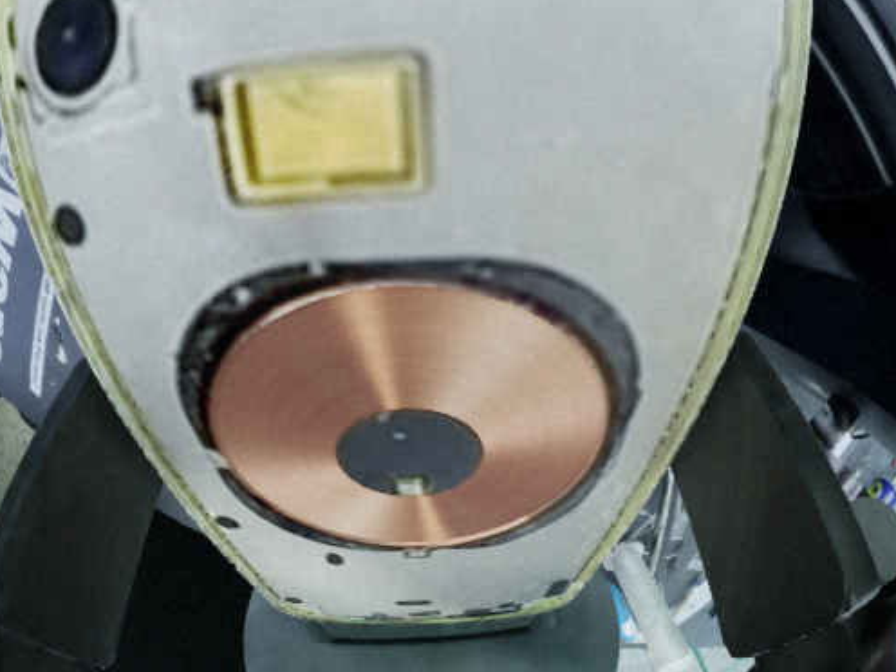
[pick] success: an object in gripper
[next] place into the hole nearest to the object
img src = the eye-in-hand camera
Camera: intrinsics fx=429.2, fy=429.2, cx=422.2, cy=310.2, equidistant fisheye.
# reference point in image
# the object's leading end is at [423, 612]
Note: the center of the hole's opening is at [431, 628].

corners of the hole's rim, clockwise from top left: [306, 614], [552, 599], [558, 626], [304, 642]
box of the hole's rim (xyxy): [304, 599, 558, 642]
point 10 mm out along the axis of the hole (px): [430, 620]
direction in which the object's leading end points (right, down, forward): [0.03, 0.83, 0.56]
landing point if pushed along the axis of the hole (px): [425, 630]
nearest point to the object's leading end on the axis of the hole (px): [430, 609]

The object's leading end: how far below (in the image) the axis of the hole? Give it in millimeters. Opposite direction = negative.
0.7

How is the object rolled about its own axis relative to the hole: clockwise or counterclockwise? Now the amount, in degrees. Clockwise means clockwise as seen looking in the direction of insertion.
2° clockwise

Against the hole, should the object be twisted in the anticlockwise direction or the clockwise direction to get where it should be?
anticlockwise
